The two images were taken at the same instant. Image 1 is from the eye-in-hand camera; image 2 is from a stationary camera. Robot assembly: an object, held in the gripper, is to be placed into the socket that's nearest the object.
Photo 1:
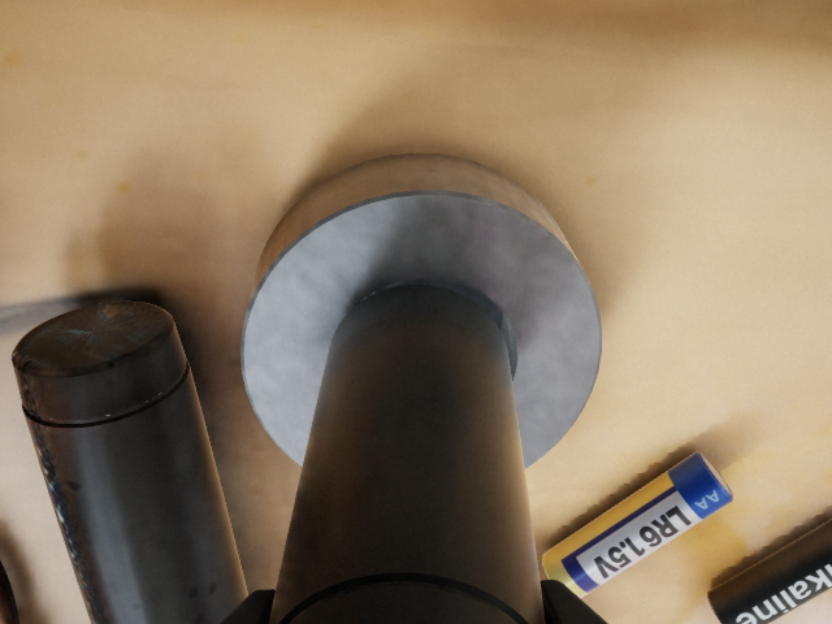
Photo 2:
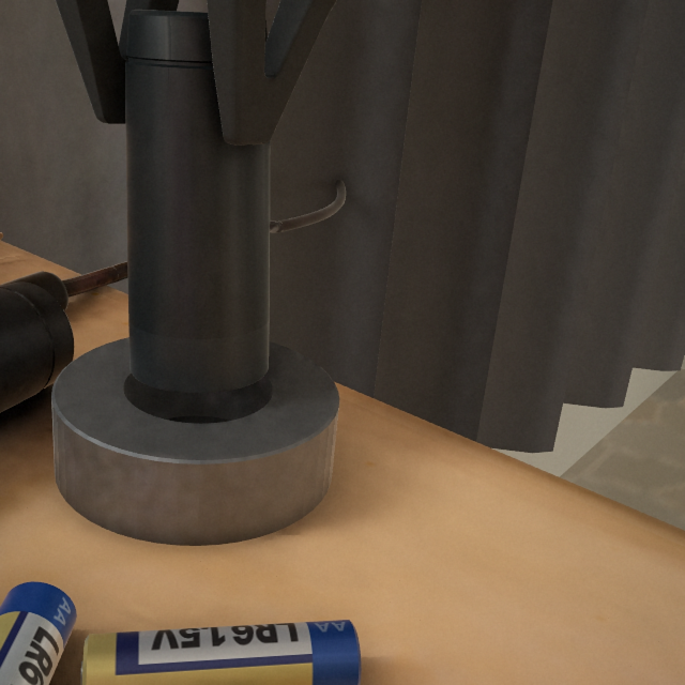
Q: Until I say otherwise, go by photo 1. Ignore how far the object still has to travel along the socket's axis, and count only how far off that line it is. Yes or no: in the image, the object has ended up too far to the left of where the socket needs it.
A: Yes

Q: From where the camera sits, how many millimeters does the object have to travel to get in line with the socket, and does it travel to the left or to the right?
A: 1.2 mm, to the right

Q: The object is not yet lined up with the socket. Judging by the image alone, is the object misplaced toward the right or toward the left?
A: Toward the left

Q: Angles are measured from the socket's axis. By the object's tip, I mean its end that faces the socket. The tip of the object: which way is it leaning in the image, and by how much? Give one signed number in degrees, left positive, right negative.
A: -5°

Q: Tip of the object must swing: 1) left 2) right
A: 1

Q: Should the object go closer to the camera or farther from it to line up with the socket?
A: Farther

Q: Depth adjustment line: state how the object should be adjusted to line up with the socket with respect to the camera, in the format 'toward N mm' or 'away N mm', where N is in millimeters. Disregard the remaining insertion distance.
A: away 2.1 mm

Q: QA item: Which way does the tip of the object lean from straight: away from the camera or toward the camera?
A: The tip leans 4° away from the camera.

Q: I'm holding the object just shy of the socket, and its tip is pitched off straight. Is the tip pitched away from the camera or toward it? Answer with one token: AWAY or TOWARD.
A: AWAY
